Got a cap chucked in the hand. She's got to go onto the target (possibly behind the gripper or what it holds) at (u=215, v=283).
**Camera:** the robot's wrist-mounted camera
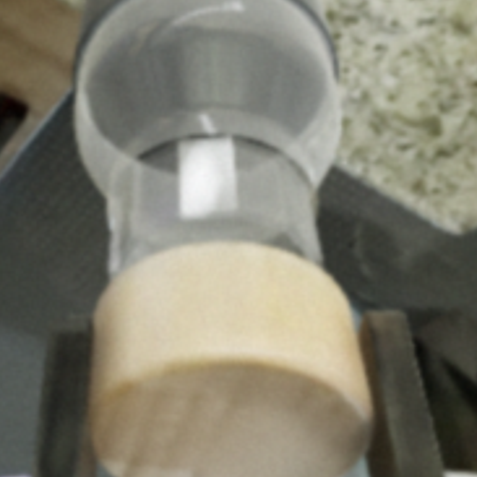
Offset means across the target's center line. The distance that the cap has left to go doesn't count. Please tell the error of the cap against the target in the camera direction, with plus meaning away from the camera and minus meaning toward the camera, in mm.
+2.6 mm
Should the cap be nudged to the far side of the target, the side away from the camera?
No
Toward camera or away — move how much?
2.6 mm toward the camera.
